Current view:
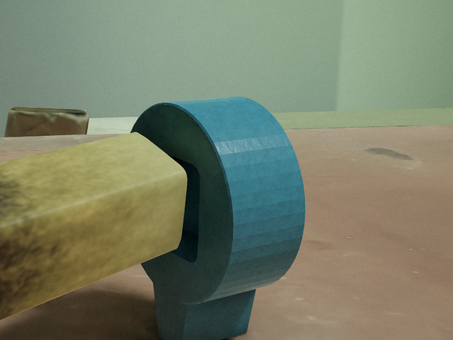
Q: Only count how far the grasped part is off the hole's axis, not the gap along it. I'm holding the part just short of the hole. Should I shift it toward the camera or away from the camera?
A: I should shift it away from the camera.

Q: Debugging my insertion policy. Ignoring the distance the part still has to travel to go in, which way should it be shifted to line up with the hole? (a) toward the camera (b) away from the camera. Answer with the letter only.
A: b

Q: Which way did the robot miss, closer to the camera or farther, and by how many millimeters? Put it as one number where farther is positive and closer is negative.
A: -1.8 mm

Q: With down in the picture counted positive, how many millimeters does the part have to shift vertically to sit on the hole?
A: 6.8 mm

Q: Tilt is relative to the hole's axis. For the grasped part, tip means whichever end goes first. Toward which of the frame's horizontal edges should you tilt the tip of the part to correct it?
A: Toward the bottom edge

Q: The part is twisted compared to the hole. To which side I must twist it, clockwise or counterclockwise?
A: Counterclockwise

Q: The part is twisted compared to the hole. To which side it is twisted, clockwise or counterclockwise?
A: Clockwise

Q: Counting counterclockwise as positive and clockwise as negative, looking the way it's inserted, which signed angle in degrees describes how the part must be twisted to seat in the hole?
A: 16°
